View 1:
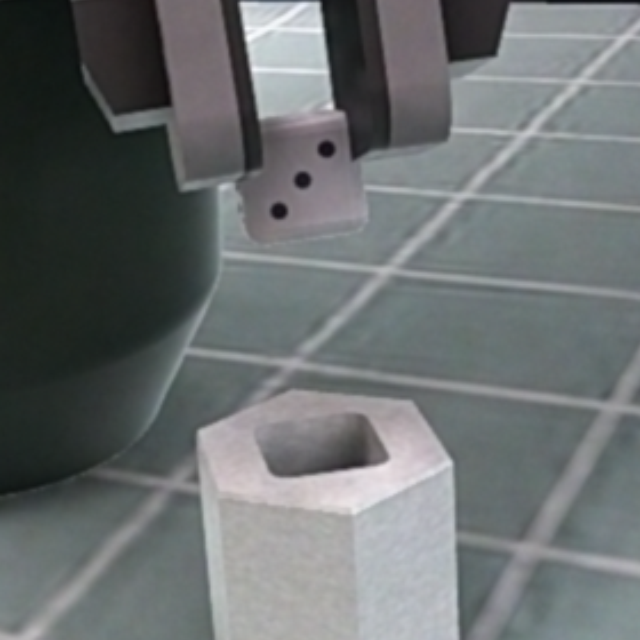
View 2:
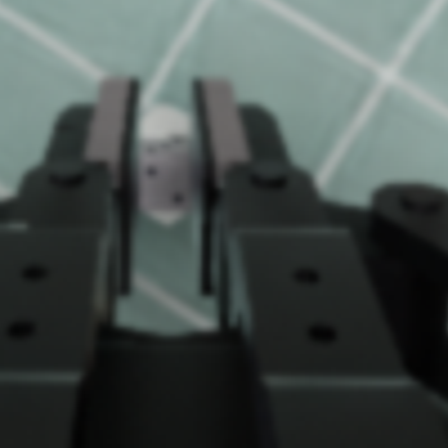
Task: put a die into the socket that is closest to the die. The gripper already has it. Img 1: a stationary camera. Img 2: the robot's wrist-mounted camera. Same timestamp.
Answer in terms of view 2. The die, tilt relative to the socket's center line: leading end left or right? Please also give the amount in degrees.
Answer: Left, 2°

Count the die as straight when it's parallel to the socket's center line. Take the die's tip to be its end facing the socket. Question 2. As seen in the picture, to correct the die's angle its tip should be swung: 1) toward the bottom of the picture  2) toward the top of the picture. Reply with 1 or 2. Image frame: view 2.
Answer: 1

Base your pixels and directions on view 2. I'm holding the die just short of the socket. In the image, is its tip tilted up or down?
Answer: Up

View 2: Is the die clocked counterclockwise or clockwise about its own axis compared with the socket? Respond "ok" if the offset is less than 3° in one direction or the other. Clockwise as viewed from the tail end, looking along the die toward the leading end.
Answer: Clockwise

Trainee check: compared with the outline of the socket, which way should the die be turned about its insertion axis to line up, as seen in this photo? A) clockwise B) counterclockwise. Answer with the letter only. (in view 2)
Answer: B
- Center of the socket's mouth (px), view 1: (319, 444)
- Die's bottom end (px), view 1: (304, 235)
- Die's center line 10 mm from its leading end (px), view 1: (290, 130)
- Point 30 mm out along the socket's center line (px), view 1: (301, 161)
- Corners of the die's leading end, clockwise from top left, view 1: (241, 236), (355, 220), (372, 232), (249, 250)
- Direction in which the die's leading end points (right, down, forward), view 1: [0.15, 0.98, 0.12]
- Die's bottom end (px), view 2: (164, 165)
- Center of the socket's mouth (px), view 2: (165, 164)
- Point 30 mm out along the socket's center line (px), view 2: (160, 176)
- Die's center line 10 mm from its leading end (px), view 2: (164, 182)
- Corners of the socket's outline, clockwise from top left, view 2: (136, 138), (191, 135), (195, 190), (139, 193)
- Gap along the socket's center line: 23 mm
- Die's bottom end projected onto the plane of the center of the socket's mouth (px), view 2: (167, 157)
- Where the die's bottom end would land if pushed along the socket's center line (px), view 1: (318, 452)

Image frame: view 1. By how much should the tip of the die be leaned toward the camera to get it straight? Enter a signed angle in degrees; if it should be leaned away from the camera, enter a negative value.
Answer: -14°
